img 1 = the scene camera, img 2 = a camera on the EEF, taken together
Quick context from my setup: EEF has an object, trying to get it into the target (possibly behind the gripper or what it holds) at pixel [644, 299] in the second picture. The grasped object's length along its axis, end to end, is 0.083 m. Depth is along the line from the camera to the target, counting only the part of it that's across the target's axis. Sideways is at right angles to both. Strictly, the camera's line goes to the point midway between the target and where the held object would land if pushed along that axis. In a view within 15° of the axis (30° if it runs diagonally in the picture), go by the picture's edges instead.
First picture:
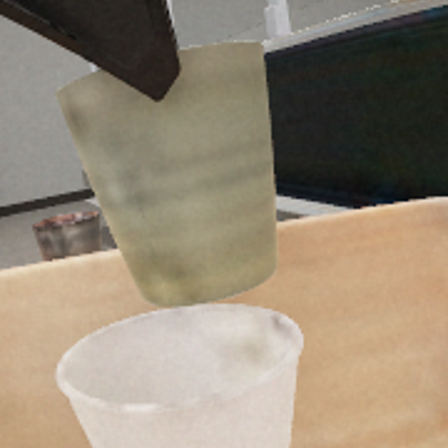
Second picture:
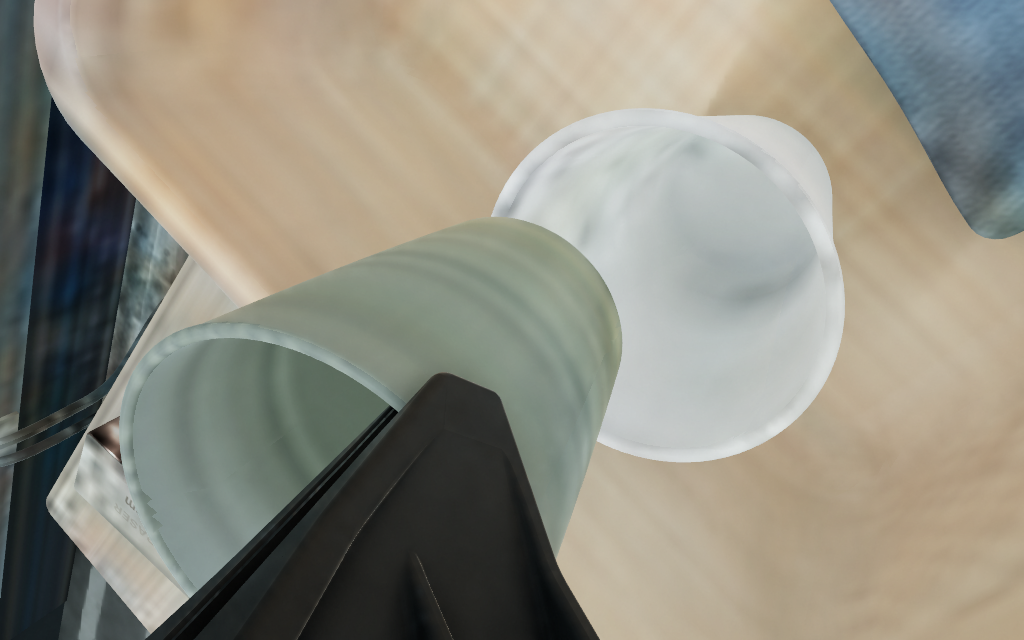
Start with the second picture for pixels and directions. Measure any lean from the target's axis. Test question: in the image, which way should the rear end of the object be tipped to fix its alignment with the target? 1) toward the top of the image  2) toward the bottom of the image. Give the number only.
1
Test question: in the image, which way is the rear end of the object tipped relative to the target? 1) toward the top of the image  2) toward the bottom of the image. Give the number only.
2
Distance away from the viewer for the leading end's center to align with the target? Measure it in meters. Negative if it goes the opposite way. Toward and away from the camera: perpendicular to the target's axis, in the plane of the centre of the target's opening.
-0.0216
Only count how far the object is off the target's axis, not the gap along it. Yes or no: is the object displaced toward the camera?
No
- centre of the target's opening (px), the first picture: (177, 345)
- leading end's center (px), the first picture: (210, 283)
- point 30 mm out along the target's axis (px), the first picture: (164, 264)
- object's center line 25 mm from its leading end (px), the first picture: (195, 220)
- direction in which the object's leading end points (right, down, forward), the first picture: [0.22, 0.94, 0.25]
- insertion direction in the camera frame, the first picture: [0.13, 0.96, 0.26]
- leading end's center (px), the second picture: (517, 320)
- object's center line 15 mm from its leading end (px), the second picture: (489, 349)
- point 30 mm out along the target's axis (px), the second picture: (595, 346)
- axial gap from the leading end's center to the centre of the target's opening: 0.0144 m
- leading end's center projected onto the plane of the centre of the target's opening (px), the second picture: (543, 300)
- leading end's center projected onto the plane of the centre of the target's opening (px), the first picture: (215, 318)
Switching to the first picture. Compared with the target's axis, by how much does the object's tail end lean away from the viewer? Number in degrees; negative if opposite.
1
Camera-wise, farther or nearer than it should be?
Farther
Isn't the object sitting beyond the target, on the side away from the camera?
Yes
